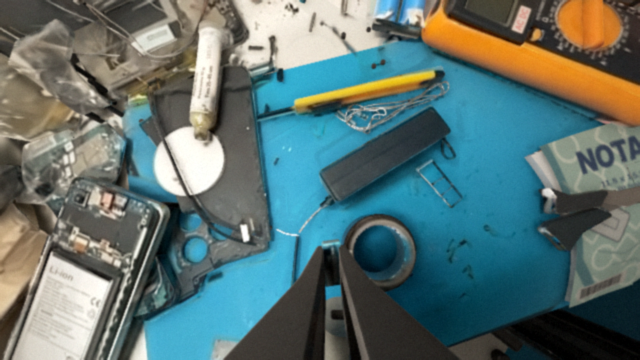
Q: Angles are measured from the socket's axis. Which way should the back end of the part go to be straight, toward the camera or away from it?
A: Away from the camera, by 12°.
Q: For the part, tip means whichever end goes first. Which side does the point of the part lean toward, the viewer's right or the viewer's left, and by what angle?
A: The viewer's right, 3°
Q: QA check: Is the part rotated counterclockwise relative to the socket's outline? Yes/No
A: Yes
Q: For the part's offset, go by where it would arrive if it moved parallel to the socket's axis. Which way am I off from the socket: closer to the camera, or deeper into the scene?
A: Deeper into the scene.
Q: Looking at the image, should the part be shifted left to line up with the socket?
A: No
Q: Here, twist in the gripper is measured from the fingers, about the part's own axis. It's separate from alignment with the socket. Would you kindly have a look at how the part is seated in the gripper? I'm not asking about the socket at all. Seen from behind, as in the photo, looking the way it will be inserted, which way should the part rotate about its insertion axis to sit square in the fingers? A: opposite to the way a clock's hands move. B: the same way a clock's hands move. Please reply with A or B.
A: B
